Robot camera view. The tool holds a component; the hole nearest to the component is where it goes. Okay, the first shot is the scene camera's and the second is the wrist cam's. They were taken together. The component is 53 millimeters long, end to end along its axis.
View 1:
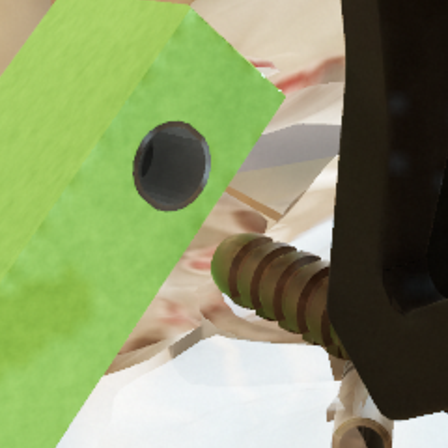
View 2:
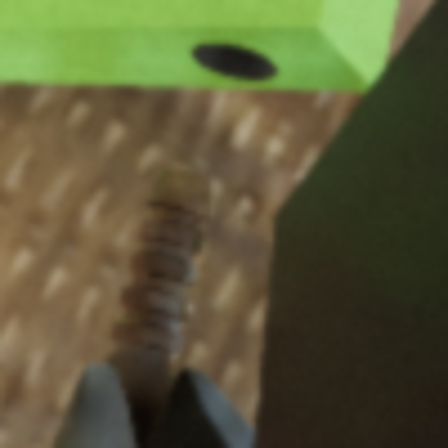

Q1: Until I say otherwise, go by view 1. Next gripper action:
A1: Tilt the component's rear end 4 degrees toward the top of the picture and 3 degrees nearer to the camera, pivoting on its leading end. Move the component 9 mm toward the top of the picture and 4 mm nearer to the camera. Then slide it straight in.
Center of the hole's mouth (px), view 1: (172, 166)
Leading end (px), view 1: (233, 262)
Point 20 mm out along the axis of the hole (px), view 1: (260, 189)
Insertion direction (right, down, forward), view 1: [-0.58, -0.03, 0.82]
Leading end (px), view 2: (186, 174)
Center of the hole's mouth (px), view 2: (234, 62)
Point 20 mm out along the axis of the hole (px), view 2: (199, 205)
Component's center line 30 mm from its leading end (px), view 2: (133, 393)
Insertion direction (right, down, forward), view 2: [0.22, -0.91, 0.35]
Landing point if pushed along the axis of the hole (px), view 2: (210, 82)
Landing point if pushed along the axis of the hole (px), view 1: (175, 242)
